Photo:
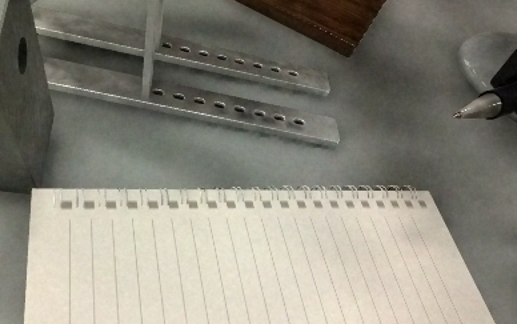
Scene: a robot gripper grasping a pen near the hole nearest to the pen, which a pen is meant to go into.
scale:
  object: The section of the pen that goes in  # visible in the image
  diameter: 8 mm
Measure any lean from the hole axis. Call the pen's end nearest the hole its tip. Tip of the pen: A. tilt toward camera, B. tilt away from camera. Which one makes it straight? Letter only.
B
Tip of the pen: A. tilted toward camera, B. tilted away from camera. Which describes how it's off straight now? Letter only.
A
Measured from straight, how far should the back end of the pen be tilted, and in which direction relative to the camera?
9.7°, toward the camera
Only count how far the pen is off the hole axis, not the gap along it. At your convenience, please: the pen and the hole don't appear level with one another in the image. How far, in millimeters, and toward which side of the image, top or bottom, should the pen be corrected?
Toward the bottom, 2 mm
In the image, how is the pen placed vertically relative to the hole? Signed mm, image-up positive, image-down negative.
+2 mm
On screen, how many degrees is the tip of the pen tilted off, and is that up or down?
21.8°, down
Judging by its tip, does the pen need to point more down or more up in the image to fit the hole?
up
